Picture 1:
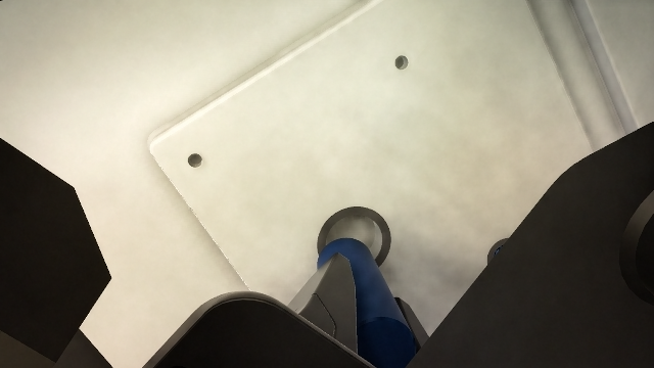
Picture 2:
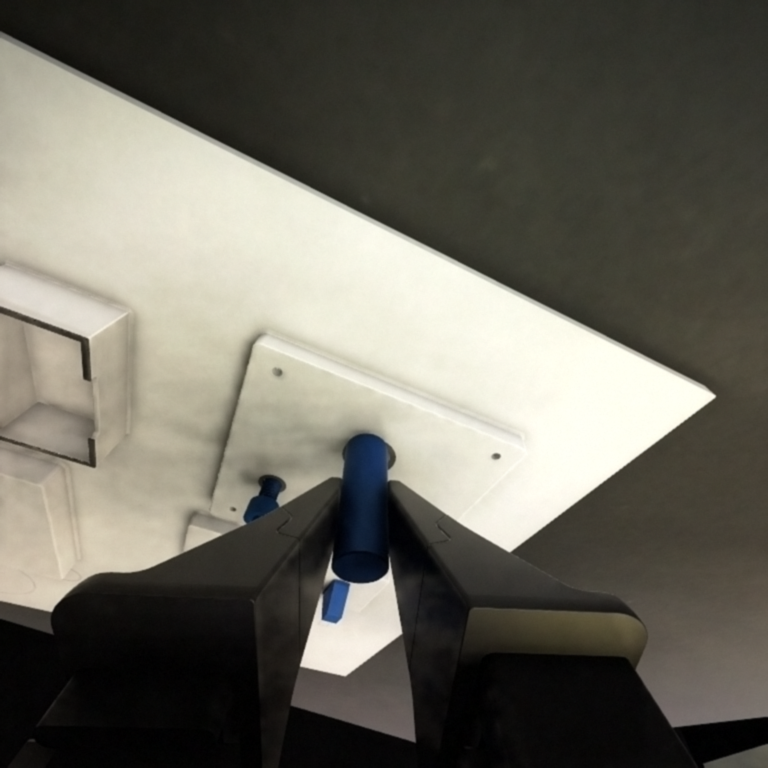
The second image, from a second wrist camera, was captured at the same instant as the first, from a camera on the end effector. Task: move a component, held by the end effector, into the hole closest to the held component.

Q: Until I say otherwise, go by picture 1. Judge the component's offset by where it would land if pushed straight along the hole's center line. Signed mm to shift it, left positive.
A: -3 mm
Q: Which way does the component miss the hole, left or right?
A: left
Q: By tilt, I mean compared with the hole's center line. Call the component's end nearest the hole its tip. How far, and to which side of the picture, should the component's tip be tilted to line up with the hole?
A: 4° to the left
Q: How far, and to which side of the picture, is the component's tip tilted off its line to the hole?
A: 4° to the right
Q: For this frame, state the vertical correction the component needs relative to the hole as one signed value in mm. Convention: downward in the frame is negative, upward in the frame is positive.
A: +6 mm
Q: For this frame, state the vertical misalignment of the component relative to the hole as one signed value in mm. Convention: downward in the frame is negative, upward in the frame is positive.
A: -6 mm
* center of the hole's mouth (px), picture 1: (354, 243)
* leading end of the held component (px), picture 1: (344, 263)
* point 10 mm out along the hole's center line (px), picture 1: (363, 255)
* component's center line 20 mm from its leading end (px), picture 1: (356, 293)
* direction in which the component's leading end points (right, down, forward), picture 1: [-0.11, -0.25, 0.96]
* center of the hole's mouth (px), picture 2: (369, 456)
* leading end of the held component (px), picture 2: (366, 448)
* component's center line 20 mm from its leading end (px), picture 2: (364, 488)
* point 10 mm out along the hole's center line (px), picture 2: (366, 476)
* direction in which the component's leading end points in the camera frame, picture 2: [0.00, -0.55, 0.84]
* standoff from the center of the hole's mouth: 1 mm
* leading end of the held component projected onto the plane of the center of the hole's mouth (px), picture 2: (367, 445)
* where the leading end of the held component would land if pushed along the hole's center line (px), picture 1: (343, 262)
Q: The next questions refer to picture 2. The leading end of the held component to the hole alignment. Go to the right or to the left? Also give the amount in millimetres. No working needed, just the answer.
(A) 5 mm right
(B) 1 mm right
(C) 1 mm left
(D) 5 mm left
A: B
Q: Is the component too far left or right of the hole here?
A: left
